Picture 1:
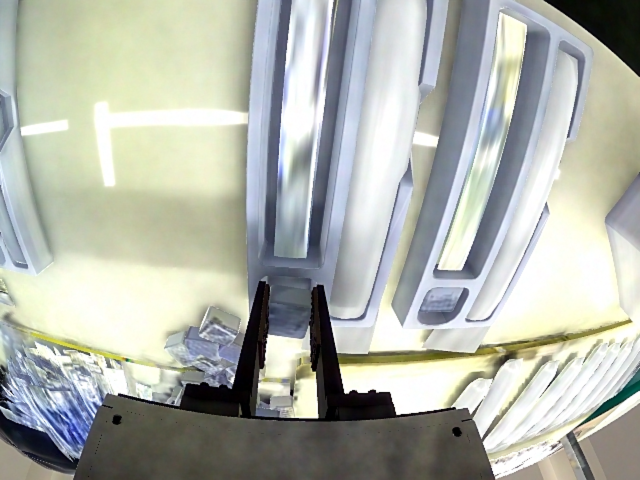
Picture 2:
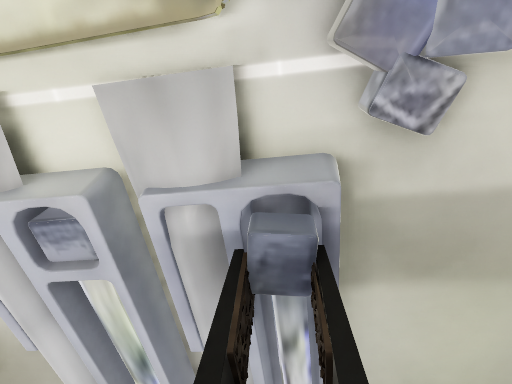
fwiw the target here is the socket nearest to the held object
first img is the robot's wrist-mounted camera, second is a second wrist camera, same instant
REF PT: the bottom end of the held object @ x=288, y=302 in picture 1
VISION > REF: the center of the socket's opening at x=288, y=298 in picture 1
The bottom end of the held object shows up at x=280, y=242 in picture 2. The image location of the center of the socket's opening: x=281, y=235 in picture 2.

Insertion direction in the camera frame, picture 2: [0.07, -0.46, 0.89]
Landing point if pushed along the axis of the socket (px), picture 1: x=288, y=298
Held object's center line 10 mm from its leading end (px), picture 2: x=280, y=255
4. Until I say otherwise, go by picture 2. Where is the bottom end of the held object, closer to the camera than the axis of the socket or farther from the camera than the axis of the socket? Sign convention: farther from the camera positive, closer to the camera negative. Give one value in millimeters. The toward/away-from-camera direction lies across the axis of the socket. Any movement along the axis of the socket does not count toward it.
0.2
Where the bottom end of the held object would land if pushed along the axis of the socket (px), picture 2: x=280, y=236
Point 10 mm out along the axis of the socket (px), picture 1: x=287, y=308
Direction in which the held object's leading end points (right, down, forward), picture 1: [-0.04, -0.56, 0.83]
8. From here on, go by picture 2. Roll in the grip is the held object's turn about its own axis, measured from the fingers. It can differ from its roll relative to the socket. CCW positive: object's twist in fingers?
-7°
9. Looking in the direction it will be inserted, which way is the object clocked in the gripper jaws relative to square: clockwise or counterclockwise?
Clockwise
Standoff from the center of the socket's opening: 4.5 mm
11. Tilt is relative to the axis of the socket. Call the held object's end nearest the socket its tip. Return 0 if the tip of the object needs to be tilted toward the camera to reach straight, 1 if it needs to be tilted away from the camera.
0
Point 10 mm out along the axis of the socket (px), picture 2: x=282, y=249
